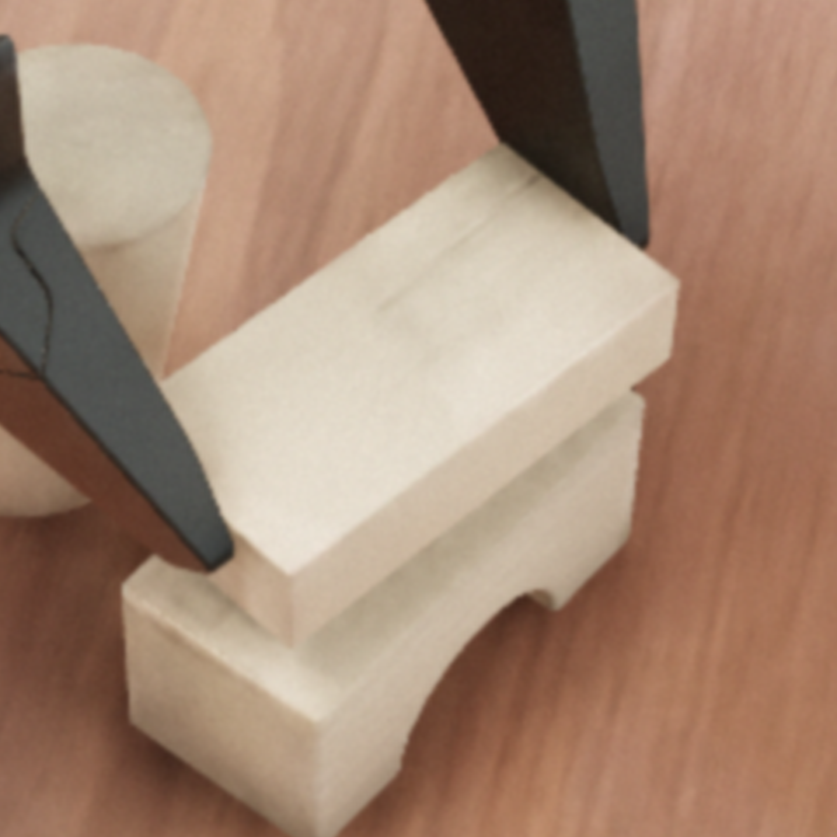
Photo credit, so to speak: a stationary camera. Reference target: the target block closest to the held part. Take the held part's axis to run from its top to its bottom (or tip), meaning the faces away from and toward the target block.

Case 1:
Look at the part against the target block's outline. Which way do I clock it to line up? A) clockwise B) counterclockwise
B
